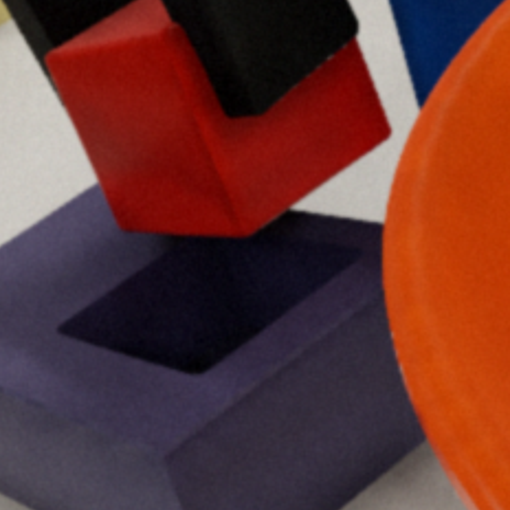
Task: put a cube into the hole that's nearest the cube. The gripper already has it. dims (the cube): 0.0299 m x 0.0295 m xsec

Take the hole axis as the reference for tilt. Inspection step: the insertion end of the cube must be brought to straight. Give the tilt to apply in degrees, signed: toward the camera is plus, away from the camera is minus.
-5°

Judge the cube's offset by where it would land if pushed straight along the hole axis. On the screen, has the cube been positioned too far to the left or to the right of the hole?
It has been positioned too far to the right.

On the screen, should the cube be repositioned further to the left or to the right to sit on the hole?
It should be repositioned further to the left.

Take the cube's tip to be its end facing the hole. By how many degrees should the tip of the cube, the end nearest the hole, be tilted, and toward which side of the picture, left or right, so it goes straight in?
4° to the left

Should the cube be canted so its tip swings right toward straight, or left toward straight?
Left

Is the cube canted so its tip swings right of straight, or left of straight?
Right

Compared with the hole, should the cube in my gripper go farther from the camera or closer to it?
It should go closer to the camera.
